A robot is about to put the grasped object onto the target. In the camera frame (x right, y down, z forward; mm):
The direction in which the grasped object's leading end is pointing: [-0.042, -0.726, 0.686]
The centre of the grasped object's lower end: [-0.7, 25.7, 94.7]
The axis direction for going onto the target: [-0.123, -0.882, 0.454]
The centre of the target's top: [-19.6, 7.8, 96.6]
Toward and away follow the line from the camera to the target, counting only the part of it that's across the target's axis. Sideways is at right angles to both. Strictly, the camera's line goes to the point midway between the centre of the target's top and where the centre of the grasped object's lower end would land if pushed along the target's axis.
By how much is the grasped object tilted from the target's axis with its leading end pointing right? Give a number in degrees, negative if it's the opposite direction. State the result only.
5.5

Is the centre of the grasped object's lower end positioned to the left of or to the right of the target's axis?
right

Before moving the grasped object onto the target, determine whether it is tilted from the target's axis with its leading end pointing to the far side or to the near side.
far side

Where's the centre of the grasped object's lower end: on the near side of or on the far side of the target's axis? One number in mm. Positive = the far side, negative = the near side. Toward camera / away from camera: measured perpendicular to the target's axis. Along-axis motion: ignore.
5
